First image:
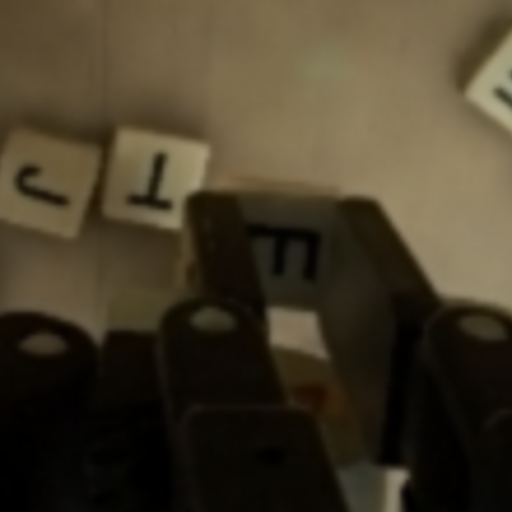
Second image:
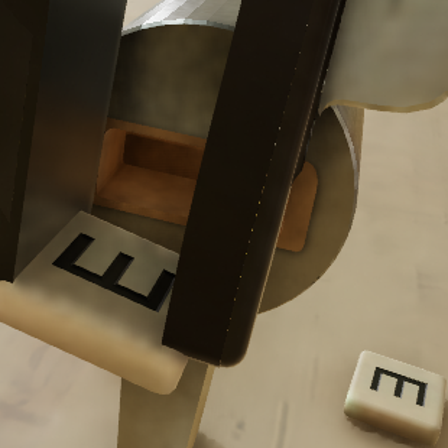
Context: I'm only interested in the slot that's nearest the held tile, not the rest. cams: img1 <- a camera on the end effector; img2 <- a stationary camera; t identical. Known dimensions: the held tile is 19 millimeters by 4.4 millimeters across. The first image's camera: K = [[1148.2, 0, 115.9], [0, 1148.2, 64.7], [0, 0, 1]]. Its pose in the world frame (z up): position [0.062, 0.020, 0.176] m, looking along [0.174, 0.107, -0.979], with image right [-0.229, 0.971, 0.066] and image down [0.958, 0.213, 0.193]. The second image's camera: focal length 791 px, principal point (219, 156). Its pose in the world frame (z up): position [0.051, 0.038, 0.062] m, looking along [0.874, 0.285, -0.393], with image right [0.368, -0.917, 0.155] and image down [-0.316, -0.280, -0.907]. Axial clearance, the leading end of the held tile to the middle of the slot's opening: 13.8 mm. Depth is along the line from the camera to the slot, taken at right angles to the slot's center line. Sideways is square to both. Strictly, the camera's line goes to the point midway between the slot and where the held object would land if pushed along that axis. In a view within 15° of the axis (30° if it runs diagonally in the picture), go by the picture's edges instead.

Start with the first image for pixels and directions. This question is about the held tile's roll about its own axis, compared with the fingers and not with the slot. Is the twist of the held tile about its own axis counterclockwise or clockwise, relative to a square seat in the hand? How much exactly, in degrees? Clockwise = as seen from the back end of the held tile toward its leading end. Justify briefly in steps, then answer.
Across its leading end, its midline runs from (208, 296) to (334, 311)
Square in the fingers, that would run from (208, 301) to (333, 306)
So it's rolled about 9° clockwise
Answer: Clockwise, 9°
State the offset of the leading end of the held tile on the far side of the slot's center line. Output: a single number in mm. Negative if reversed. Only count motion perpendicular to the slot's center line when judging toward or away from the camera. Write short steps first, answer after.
The first image: leading end at (271, 303), slot at (253, 398)
The second image: leading end at (139, 252), slot at (192, 182)
Let g be the gap along the axis, d the offset away from the first image's camera, and s the offset to the right in the first image
s ≈ 1.6 mm
In the first image it looks 14.0 mm out along the axis: 0.89 g + 0.45 d = 14.0
In the second image it looks 9.6 mm out along the axis: 0.45 g + 0.89 d + 0.09 s = 9.6
Solving: g = 13.9 mm, d = 3.6 mm
Answer: 3.6
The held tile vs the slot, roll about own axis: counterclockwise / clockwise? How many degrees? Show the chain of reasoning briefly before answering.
Across its leading end, its midline runs from (208, 296) to (334, 311)
Matched to the slot, that would run from (208, 302) to (333, 305)
So it's rolled about 12° clockwise
Answer: Clockwise, 12°
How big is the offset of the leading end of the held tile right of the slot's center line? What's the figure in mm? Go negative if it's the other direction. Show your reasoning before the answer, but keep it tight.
Leading end at (271, 303), slot at (253, 398)
Gap along the axis ≈ 13.8 mm
Pushed straight in, it lands at (264, 389)
Its miss has a component of 10.8 px right
Scale that way ≈ 6.7 px/mm
Offset = 10.8 / 6.7 = 1.6 mm
Answer: 1.6
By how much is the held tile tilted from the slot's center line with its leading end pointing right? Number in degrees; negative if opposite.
-1
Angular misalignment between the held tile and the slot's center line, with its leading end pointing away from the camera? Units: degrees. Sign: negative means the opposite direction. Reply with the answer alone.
4
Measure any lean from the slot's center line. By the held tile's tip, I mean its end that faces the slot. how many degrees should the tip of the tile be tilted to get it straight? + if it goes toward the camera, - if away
+4°
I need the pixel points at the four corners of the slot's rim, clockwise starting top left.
(168, 382), (325, 384), (342, 416), (175, 414)
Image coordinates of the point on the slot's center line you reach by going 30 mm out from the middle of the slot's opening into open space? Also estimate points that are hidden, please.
(267, 207)
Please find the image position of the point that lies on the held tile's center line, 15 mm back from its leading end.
(280, 211)
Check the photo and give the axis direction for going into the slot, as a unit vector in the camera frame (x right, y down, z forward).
[-0.04, 0.98, 0.19]
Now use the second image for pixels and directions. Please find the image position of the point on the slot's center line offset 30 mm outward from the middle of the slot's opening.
(118, 312)
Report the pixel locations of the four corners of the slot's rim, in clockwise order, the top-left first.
(102, 125), (295, 168), (280, 239), (95, 195)
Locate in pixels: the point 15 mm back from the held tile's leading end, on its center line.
(95, 316)
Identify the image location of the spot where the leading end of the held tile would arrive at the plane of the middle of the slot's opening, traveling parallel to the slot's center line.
(170, 200)
